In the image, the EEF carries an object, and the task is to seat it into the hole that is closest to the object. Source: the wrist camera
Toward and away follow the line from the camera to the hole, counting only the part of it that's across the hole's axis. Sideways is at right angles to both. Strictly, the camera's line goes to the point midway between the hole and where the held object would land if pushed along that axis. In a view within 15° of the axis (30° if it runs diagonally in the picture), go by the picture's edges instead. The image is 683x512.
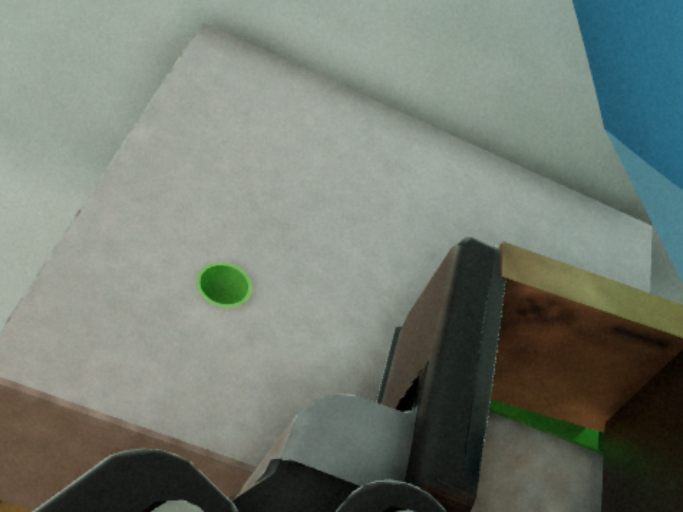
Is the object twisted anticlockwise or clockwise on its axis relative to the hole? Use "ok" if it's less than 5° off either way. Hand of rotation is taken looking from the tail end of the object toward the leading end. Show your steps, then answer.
Across its leading end, its midline runs from (422, 361) to (602, 415)
Matched to the hole, that would run from (424, 351) to (602, 425)
So it's rolled about 7° anticlockwise
Final answer: anticlockwise

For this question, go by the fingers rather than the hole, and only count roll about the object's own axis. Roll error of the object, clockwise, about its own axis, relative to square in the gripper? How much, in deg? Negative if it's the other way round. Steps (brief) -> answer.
Across its leading end, its midline runs from (422, 361) to (602, 415)
Square in the fingers, that would run from (424, 351) to (602, 425)
So it's rolled about 7° anticlockwise
Final answer: -7

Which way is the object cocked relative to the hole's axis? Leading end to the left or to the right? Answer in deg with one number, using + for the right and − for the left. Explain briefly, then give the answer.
Leading end at (515, 389)
20 mm back along its center line: (587, 311)
If it were straight, that would be at (584, 309)
The difference has a component of 3.6 px to the right
At about 7.97 px/mm, that's 3.6 / 7.97 = 0.5 mm
Its tail end leans asin(0.5 / 20) = 1° that way, so its leading end points to the left
Final answer: -1

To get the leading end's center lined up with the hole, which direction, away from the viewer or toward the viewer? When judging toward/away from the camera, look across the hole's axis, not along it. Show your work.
Leading end at (515, 389), hole at (510, 396)
Gap along the axis ≈ 3.8 mm
Pushed straight in, it lands at (503, 402)
Its miss has a component of 9.4 px toward the viewer
Scale that way ≈ 5.44 px/mm
Offset = 9.4 / 5.44 = 1.7 mm
Final answer: away
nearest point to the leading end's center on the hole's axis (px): (522, 383)
